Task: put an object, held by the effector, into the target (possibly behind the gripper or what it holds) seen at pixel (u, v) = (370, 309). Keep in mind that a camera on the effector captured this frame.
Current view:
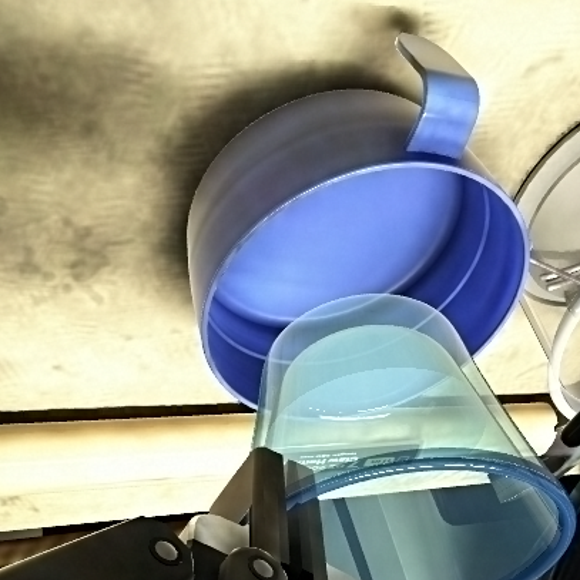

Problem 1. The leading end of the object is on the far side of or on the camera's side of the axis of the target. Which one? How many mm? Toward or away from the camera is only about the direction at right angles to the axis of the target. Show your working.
Leading end at x=360, y=356, target at x=370, y=309
Gap along the axis ≈ 33.9 mm
Pushed straight in, it lands at x=324, y=275
Its miss has a component of 50.2 px towards the camera
Scale that way ≈ 2.28 px/mm
Offset = 50.2 / 2.28 = 22.0 mm
Final answer: camera's side, 22.0 mm
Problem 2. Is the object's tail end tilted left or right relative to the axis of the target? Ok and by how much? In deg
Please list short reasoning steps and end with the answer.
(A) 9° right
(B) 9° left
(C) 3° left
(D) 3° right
Leading end at x=360, y=356
50 mm back along its center line: x=392, y=517
If it were straight, that would be at x=425, y=507
The difference has a component of 34.6 px left
At about 4.25 px/mm, that's 34.6 / 4.25 = 8.1 mm
Its tail end leans asin(8.1 / 50) = 9° that way, so its leading end points right
Final answer: B
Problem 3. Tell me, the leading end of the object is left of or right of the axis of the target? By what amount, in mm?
left, 8.2 mm
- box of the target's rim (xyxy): [207, 167, 524, 417]
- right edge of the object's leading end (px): x=452, y=328
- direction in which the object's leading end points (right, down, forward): [-0.12, -0.79, 0.61]
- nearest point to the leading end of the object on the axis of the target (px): x=407, y=388
